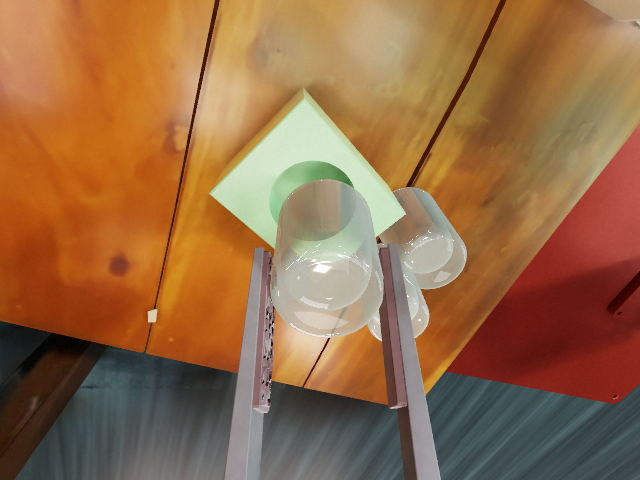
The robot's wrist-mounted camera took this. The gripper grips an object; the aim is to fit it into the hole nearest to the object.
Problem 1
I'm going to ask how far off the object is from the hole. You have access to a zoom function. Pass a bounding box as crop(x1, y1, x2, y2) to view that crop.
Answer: crop(210, 90, 480, 360)
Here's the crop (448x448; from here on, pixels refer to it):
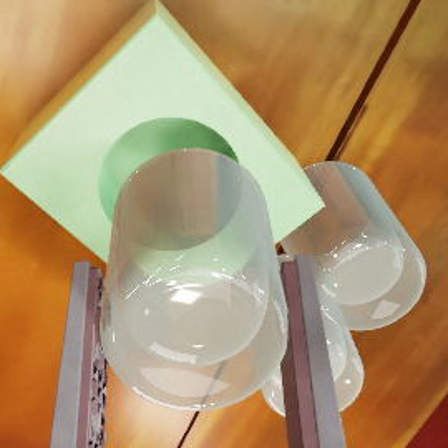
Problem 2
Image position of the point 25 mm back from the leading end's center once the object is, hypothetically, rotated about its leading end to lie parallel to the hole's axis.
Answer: [196, 262]
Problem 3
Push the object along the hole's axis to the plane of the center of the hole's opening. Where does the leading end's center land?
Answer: [186, 192]
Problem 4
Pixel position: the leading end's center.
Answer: [190, 222]
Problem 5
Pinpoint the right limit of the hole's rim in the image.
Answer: [242, 179]
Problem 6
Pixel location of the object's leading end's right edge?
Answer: [268, 214]
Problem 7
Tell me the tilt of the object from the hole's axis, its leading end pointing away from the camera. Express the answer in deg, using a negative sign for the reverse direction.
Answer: 4
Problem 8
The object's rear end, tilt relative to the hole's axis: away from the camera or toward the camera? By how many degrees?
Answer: Toward, 4°
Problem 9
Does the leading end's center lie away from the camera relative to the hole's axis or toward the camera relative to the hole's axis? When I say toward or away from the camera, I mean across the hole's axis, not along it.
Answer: Away
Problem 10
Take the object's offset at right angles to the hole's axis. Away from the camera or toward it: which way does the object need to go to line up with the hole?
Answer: toward
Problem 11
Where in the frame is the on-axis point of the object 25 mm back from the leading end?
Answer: [191, 257]
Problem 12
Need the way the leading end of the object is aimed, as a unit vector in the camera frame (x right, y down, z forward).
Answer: [0.00, -0.44, 0.90]
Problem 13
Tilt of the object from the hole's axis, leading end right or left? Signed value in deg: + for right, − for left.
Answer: 3
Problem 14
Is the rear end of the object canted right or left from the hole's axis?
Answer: Left
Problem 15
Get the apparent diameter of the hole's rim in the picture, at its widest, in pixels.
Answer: 145 px
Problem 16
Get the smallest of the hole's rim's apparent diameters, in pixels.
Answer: 133 px
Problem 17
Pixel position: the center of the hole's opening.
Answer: [171, 188]
